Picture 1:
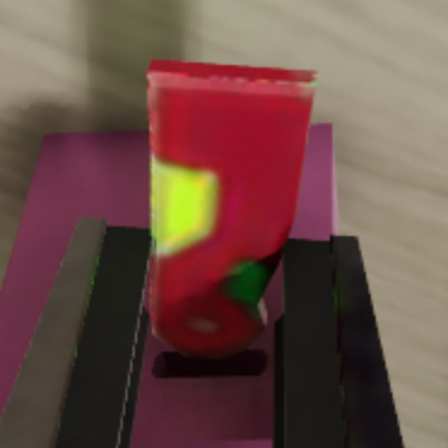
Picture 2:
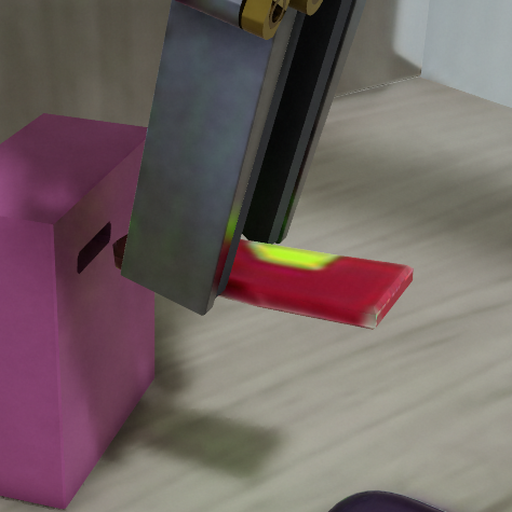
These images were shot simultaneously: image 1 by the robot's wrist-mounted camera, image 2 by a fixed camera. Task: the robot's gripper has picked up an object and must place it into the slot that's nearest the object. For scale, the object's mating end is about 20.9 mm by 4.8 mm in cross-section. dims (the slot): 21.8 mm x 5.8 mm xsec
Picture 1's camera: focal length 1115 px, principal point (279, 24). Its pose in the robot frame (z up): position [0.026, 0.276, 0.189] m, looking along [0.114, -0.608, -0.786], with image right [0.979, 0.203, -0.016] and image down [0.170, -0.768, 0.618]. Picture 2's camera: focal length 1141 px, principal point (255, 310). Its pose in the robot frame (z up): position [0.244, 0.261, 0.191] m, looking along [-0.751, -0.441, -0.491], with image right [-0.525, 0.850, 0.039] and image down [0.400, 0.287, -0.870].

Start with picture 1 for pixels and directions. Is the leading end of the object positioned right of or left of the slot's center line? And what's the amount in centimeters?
0.0 cm
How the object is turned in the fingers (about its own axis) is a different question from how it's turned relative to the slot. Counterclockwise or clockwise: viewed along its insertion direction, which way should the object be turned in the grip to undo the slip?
It should be turned clockwise in the grip.
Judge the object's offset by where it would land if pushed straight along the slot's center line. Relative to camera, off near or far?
Near
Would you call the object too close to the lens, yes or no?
Yes
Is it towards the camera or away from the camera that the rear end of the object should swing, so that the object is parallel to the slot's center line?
Away
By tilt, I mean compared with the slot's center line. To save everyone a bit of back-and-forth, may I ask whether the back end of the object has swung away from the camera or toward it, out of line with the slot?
Toward
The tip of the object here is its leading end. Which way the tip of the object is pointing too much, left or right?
It points too much to the left.
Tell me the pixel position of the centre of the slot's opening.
(209, 363)
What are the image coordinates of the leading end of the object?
(205, 350)
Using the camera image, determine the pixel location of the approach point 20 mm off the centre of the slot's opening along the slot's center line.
(196, 295)
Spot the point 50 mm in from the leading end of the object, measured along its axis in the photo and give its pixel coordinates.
(221, 171)
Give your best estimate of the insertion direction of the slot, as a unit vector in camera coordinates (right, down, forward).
[0.08, 0.78, 0.62]
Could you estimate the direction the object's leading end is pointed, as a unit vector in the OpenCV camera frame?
[-0.09, 0.74, 0.67]
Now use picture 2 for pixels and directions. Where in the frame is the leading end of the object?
(118, 245)
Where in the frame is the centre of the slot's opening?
(94, 247)
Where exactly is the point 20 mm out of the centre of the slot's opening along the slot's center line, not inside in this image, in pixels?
(171, 259)
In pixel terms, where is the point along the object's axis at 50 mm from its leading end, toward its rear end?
(307, 279)
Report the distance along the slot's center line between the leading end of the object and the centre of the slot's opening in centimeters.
0.6 cm
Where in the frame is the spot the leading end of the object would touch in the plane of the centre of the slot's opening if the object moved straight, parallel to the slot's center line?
(94, 241)
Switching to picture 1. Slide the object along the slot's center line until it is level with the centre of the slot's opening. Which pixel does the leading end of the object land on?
(209, 371)
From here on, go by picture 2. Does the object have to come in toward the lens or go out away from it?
out
